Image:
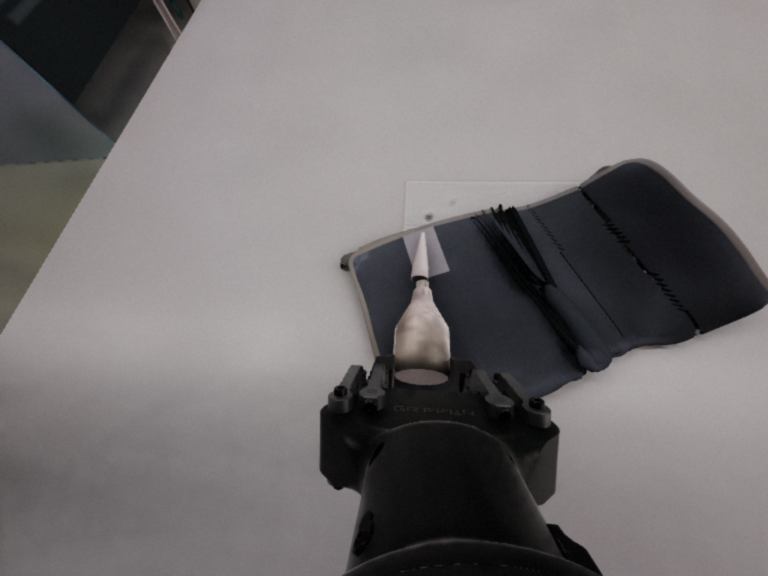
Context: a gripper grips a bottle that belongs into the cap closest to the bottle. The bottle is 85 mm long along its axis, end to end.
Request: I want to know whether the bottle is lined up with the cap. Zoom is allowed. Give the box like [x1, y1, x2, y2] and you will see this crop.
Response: [380, 250, 480, 350]
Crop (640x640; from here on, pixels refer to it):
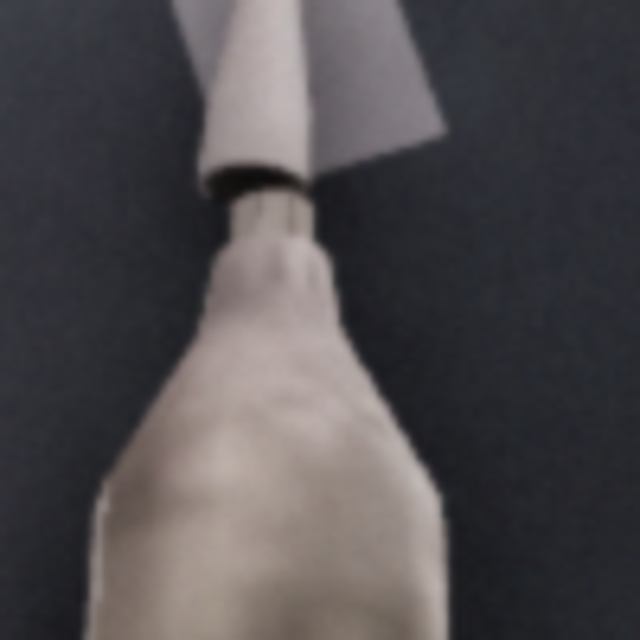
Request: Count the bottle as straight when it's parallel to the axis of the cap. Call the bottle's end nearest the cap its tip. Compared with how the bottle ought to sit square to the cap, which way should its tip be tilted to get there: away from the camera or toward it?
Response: Toward it
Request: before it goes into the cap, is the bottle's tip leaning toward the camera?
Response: no
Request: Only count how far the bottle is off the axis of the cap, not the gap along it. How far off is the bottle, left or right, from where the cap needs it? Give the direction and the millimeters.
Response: 3 mm right
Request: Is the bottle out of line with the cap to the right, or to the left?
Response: right
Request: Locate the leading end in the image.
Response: [272, 213]
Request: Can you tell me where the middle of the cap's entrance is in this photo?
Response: [252, 187]
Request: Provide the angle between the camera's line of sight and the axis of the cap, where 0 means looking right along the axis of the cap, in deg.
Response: 62 degrees
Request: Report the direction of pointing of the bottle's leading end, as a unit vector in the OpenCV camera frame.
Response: [0.09, -0.83, 0.55]
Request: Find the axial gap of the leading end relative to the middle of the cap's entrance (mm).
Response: 3 mm
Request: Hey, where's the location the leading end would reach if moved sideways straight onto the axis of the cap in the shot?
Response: [251, 203]
